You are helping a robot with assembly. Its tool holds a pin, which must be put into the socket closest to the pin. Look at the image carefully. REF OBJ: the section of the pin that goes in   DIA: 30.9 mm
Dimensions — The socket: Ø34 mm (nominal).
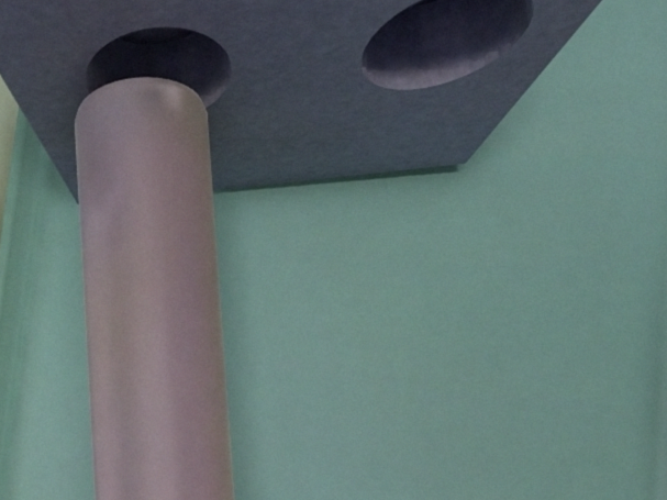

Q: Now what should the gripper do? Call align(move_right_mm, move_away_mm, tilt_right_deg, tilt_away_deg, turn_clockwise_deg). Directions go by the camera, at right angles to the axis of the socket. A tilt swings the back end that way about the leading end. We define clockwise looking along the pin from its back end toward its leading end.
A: align(4.5, 0.0, -1, -1, 0)

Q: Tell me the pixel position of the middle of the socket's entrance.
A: (158, 80)

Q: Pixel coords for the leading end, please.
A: (140, 112)

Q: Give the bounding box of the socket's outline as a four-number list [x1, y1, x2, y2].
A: [85, 27, 231, 121]

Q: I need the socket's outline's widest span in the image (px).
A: 146 px

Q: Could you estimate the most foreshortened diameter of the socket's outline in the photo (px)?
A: 94 px

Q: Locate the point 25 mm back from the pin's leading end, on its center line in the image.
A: (147, 218)

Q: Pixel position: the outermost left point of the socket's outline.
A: (84, 85)

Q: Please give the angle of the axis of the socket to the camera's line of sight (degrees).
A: 56°

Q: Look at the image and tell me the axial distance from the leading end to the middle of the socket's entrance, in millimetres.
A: 7.5 mm

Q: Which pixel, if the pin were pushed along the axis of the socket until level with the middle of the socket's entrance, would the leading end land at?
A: (139, 81)

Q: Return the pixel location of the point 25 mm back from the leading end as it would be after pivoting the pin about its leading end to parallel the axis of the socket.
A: (145, 217)
